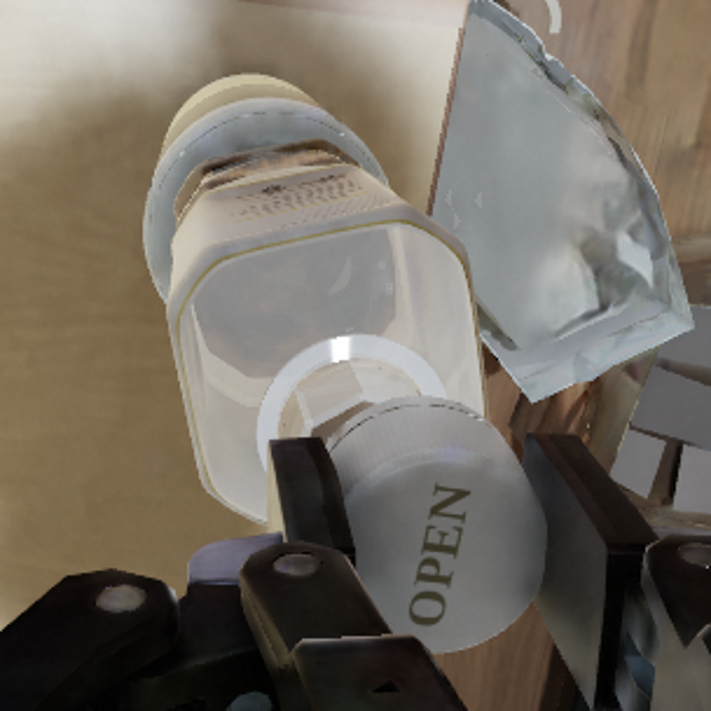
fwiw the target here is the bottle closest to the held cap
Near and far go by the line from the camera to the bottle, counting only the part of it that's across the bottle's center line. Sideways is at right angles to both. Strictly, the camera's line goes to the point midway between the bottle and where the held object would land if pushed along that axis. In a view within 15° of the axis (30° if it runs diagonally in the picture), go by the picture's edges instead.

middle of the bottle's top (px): (371, 471)
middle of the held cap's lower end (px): (412, 496)
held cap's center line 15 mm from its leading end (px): (431, 536)
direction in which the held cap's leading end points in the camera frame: [0.01, -0.30, 0.95]
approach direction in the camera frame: [0.00, -0.31, 0.95]
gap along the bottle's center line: 6.5 mm
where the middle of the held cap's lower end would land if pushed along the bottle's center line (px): (404, 480)
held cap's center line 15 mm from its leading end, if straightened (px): (432, 537)
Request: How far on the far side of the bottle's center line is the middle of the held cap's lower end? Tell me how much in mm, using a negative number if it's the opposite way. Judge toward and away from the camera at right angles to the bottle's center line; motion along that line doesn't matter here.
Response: 3.5
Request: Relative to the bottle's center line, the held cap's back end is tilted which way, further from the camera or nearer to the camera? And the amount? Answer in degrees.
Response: 1° nearer
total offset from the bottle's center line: 5.4 mm
